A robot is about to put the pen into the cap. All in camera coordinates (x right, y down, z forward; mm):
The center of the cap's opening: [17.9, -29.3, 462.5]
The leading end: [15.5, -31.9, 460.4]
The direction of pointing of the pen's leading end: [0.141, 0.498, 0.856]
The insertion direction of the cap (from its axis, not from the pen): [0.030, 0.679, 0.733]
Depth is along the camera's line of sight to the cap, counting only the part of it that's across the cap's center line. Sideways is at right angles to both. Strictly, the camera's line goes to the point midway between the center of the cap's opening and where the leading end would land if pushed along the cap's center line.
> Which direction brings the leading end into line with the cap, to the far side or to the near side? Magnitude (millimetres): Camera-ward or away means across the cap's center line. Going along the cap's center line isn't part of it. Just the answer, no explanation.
Near side, 0.4 mm
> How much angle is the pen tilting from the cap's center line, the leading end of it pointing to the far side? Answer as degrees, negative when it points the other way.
+13
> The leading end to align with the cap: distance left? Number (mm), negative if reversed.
-2.3
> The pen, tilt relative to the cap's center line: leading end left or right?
Right
